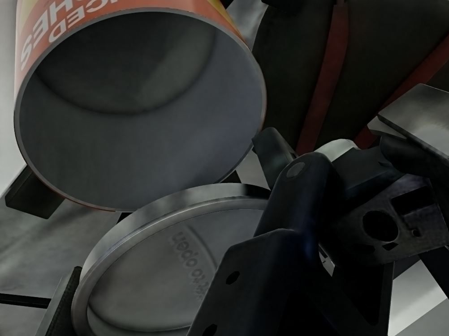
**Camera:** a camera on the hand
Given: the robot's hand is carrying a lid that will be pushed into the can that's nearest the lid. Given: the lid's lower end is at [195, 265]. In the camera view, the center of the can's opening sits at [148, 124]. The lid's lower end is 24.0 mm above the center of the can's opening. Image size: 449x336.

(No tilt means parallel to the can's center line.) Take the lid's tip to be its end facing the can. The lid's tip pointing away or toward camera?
toward

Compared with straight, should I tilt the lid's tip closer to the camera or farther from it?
Farther from the camera.

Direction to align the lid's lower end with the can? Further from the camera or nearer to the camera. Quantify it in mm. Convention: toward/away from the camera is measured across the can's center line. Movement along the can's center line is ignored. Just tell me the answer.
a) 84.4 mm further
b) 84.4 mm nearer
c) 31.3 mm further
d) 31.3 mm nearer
d

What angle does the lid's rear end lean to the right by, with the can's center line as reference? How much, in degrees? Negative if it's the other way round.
+4

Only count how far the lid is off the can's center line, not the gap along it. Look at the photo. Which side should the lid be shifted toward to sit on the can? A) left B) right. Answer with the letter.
A

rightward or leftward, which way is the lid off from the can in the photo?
rightward

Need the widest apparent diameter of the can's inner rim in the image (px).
245 px

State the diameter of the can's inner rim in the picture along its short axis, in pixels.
195 px

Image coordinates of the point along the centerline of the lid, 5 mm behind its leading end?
[200, 280]

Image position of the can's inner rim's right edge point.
[262, 94]

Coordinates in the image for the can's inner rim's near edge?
[116, 13]

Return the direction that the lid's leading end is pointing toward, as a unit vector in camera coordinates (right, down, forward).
[-0.34, -0.66, 0.67]

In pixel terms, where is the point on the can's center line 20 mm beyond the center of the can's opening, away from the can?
[162, 176]

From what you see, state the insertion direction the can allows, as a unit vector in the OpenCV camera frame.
[-0.27, -0.66, 0.70]

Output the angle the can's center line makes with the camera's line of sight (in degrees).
38°

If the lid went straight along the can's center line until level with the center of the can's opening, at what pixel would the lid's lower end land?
[176, 202]

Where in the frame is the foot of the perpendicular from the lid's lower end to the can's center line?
[165, 188]
